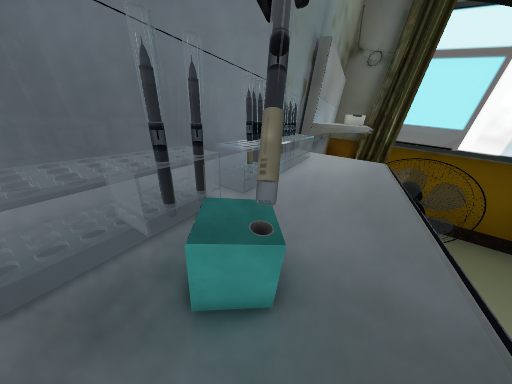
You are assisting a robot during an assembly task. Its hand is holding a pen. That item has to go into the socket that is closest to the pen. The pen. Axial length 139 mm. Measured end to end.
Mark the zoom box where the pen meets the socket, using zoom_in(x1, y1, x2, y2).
zoom_in(170, 100, 320, 250)
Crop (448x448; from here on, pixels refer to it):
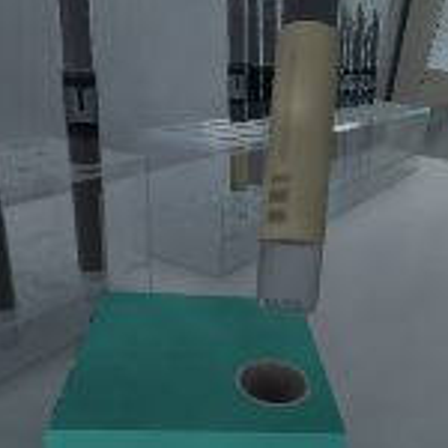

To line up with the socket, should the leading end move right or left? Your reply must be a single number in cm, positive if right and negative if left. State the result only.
0.0

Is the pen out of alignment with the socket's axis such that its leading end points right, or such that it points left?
right

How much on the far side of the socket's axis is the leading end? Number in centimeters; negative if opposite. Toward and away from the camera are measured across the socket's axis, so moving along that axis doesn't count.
0.1

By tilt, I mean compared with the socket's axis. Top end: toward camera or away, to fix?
toward

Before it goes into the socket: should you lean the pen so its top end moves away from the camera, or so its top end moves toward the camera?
toward
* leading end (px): [285, 315]
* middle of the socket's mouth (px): [273, 381]
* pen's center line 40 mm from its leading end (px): [307, 60]
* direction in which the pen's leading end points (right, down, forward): [-0.09, 0.99, -0.07]
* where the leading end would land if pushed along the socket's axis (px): [276, 379]
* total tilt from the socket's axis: 29°
